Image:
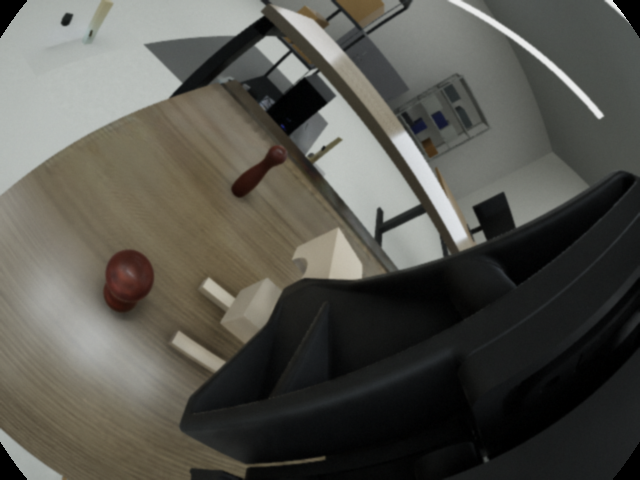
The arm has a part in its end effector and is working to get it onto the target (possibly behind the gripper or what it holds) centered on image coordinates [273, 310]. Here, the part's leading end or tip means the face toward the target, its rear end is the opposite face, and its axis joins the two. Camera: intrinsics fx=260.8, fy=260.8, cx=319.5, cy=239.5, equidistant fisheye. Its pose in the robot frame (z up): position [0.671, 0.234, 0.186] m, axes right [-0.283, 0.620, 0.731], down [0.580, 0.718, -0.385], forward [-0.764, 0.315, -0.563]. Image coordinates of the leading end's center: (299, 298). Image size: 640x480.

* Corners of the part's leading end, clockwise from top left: (296, 246), (322, 281), (303, 361), (265, 323)
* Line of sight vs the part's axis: 59 deg
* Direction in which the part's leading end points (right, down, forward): [-0.84, 0.40, 0.37]
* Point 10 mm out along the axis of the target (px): (284, 306)
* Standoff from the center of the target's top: 21.0 mm
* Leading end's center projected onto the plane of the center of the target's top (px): (275, 306)
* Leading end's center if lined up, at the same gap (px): (297, 301)

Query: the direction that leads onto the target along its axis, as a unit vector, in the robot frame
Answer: [0.00, 0.00, -1.00]

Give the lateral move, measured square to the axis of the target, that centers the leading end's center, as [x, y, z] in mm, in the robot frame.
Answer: [2.7, 0.0, 0.0]

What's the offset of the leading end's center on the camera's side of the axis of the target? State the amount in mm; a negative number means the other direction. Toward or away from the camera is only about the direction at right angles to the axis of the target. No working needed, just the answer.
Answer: -2.2

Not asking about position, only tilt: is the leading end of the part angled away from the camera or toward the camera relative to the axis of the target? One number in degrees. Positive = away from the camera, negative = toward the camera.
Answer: -12

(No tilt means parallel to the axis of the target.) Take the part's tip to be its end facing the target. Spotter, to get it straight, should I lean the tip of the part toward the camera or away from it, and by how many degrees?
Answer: Away from the camera, 12°

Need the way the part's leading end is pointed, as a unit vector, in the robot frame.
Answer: [0.18, -0.11, -0.98]

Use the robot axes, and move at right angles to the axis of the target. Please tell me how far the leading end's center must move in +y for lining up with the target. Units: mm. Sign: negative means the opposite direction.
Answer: 0.0

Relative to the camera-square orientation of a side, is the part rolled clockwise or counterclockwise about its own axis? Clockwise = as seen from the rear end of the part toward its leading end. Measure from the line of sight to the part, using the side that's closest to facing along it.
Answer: Counterclockwise

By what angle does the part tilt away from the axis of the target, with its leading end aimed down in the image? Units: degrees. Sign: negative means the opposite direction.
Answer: 1
